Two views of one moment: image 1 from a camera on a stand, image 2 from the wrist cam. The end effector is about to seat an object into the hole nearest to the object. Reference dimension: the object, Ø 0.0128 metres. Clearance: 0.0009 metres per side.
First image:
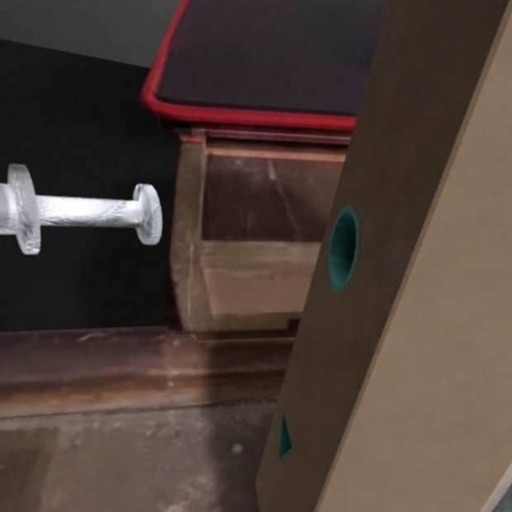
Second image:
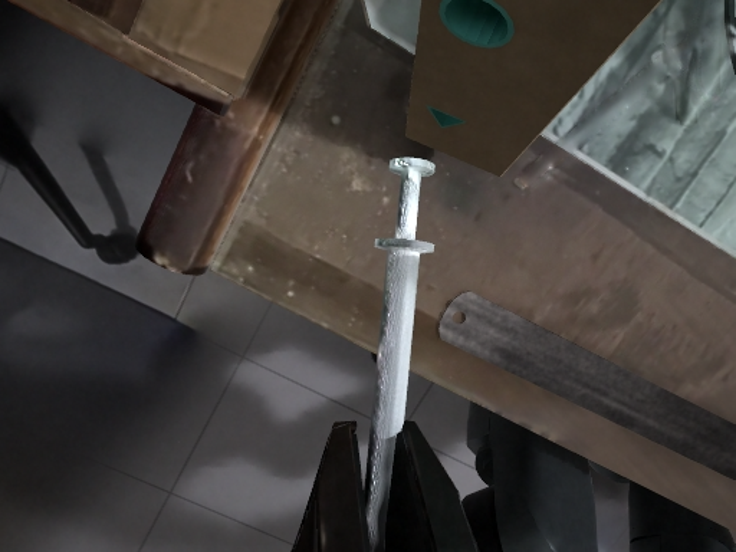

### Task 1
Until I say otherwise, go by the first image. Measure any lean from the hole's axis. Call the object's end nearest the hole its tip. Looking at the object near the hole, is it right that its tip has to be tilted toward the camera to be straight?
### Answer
Yes
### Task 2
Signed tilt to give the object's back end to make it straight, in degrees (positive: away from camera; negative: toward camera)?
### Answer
+16°
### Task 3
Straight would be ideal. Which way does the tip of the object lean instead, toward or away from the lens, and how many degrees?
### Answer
Away from the lens, 16°
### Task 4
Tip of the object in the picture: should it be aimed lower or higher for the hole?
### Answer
lower
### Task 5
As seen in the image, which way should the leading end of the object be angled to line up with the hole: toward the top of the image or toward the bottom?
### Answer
bottom
